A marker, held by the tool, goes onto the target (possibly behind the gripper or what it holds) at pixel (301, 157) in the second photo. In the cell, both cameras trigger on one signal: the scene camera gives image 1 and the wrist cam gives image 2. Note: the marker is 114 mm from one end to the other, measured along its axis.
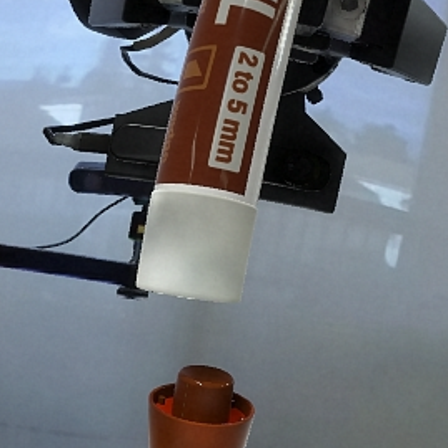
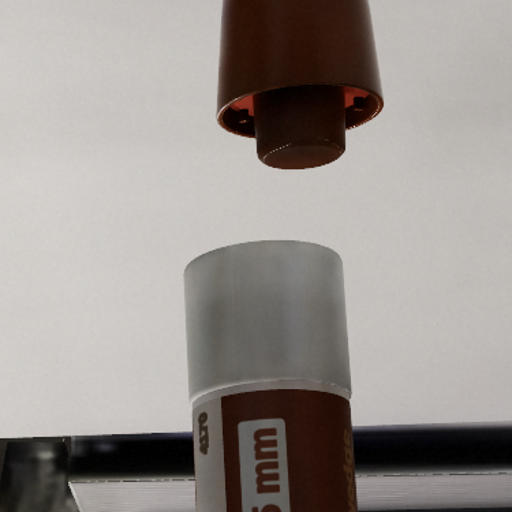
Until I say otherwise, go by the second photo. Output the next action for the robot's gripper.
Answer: Tilt the marker's back end 5 degrees further from the camera, pivoting on its leading end. Shift the marker 4.9 mm to the right and 1.8 mm further from the camera. Then push it straight on.
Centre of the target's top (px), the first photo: (206, 373)
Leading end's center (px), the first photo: (188, 294)
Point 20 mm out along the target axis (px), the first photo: (225, 258)
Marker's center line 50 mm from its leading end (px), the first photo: (246, 23)
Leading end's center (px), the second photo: (262, 266)
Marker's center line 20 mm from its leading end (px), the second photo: (271, 437)
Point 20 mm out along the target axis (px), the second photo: (309, 327)
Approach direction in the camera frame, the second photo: [-0.01, -0.99, 0.15]
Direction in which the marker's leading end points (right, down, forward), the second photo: [-0.01, -0.97, 0.24]
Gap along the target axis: 13.1 mm
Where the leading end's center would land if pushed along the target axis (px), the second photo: (257, 156)
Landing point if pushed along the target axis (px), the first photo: (177, 367)
